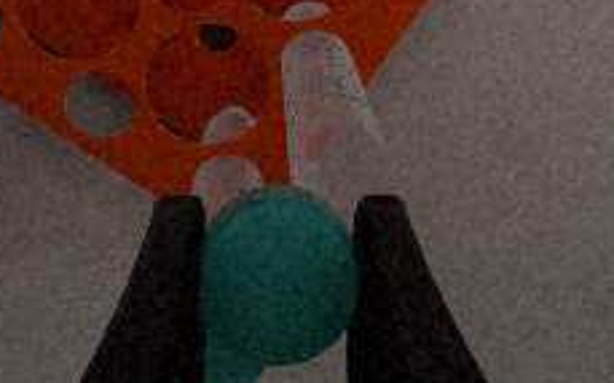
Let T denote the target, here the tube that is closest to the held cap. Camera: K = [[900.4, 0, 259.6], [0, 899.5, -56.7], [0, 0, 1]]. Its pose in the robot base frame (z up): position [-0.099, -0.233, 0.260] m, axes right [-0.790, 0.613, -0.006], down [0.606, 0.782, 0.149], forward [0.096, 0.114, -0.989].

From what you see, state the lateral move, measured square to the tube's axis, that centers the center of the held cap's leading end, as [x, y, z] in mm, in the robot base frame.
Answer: [-9.6, 5.2, 0.0]

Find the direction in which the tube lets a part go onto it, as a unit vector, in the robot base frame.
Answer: [0.00, 0.00, -1.00]

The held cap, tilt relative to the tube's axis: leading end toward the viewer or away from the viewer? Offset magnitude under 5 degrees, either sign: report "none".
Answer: away

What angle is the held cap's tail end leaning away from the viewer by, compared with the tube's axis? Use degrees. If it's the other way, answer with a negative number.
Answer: -16.6

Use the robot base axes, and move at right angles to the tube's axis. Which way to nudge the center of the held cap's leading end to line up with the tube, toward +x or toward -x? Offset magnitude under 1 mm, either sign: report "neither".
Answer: -x

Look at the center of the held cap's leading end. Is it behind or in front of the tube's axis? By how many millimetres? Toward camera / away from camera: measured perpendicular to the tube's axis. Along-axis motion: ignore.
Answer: 0 mm

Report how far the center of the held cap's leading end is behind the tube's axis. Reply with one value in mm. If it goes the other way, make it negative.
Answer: 0
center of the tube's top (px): x=340, y=170
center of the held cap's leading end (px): x=277, y=264
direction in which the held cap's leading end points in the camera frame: [0.01, 0.14, 0.99]
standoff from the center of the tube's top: 28 mm
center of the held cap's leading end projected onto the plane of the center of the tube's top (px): x=275, y=180
